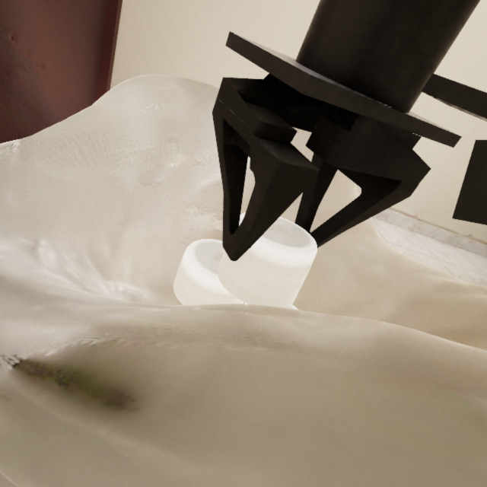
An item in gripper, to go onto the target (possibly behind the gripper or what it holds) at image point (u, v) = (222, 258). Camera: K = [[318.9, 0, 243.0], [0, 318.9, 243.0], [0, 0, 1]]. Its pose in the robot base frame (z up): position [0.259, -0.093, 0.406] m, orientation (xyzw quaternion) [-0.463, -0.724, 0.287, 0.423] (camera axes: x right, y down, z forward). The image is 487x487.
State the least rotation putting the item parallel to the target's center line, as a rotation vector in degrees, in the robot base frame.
[-3, 3, 0]

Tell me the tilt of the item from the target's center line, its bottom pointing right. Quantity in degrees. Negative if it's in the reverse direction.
3

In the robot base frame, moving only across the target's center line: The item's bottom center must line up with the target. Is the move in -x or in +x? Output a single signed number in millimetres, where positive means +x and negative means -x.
-13.9

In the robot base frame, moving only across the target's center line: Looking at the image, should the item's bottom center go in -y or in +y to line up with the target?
-y

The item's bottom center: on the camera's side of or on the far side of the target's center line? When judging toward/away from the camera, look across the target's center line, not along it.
camera's side

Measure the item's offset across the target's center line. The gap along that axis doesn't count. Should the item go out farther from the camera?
Yes

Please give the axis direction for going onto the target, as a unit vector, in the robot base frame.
[0.00, 0.00, -1.00]

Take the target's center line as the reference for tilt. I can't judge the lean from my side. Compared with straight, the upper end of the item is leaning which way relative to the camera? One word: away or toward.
away
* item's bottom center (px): [257, 281]
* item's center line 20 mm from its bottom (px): [267, 256]
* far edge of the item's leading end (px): [262, 263]
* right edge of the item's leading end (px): [295, 297]
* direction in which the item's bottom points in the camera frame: [-0.31, 0.85, 0.43]
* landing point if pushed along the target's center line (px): [255, 285]
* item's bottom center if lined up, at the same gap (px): [223, 254]
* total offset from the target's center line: 31.2 mm
